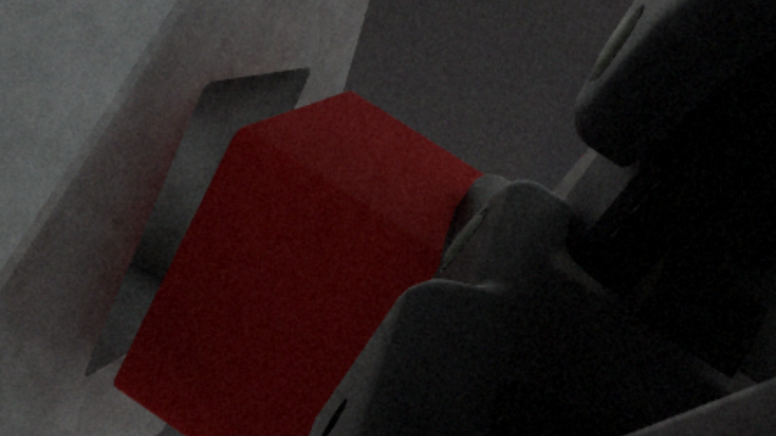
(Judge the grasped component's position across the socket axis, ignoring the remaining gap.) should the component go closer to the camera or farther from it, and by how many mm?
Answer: farther from the camera, 4.1 mm
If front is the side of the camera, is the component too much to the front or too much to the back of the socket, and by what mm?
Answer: Too much to the front, 4.1 mm.
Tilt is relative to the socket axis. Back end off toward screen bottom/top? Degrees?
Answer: Toward screen bottom, 4.7°
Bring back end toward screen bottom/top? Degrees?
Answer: Toward screen top, 4.7°
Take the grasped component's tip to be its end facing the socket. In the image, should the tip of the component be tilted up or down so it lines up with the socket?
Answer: down
